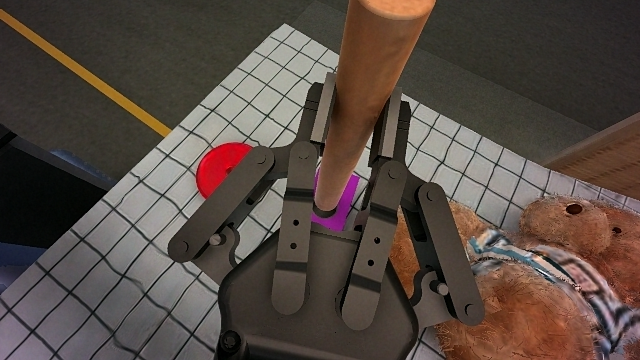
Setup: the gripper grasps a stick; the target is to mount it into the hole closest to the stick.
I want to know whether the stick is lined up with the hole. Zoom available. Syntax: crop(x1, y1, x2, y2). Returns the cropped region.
crop(280, 150, 380, 250)
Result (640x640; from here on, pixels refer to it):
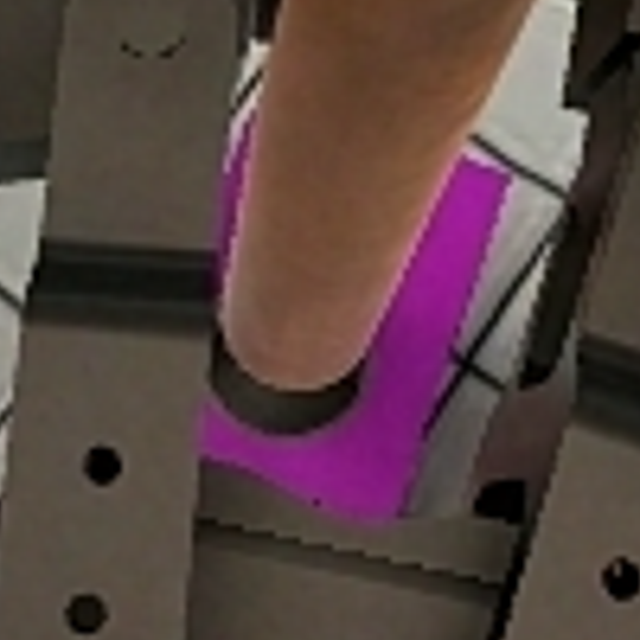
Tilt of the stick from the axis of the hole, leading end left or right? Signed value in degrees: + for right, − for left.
-1
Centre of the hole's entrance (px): (285, 355)
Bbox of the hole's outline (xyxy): [204, 279, 365, 435]
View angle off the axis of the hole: 17 deg
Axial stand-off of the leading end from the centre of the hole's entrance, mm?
Unclear at this size: roughly 0 to 31 mm. A closer look would help.
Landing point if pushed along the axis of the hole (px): (286, 353)
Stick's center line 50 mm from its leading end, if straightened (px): (322, 221)
